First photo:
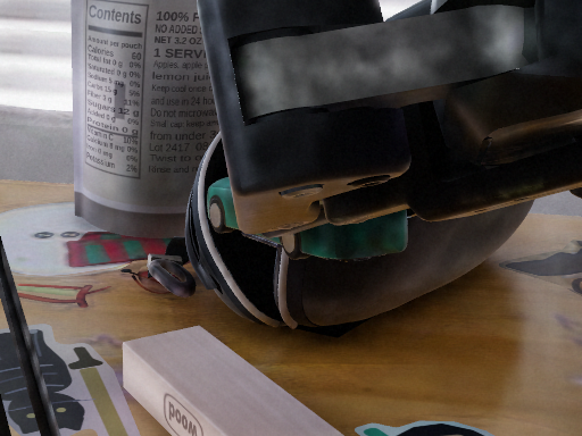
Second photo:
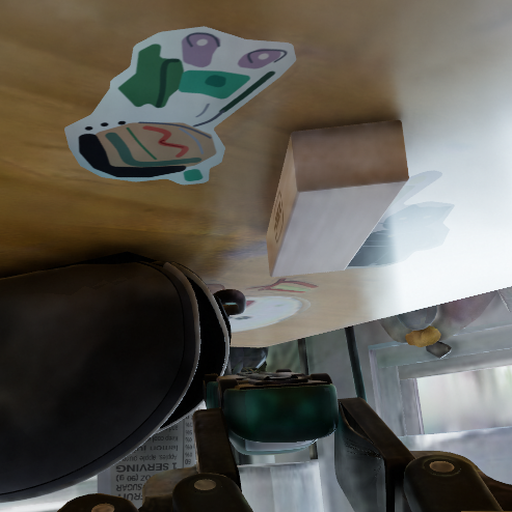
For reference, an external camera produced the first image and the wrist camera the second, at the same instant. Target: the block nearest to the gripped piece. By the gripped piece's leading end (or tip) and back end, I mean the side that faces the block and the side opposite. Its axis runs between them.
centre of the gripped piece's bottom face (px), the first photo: (299, 240)
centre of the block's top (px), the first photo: (226, 386)
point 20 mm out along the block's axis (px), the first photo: (227, 313)
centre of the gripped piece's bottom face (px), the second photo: (259, 372)
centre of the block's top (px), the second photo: (325, 238)
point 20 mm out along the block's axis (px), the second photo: (333, 310)
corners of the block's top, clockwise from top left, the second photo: (296, 191), (411, 179), (345, 270), (268, 278)
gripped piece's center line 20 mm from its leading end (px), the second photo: (264, 446)
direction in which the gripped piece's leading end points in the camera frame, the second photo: [-0.07, -1.00, -0.01]
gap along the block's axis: 35 mm
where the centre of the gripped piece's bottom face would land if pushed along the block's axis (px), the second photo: (246, 247)
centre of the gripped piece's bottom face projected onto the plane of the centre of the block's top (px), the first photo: (295, 366)
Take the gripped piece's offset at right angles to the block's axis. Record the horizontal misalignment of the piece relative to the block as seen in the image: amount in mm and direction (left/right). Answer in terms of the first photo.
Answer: 18 mm right
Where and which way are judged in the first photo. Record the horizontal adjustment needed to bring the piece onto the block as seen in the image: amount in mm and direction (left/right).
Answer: 18 mm left
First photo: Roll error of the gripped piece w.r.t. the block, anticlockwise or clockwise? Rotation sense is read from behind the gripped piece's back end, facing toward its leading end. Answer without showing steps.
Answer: clockwise
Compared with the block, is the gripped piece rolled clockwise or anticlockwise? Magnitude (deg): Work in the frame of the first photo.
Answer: clockwise, 5°
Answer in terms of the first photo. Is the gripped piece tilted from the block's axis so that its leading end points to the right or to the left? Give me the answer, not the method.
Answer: right
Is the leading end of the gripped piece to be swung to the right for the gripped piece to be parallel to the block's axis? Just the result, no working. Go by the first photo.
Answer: no
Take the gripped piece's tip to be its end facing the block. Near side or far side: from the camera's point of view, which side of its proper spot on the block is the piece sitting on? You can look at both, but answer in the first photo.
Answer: Far side
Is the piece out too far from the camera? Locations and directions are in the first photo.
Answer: Yes
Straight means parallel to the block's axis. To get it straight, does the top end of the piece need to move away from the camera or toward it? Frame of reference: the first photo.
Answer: Toward
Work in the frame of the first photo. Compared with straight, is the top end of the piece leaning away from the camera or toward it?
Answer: Away
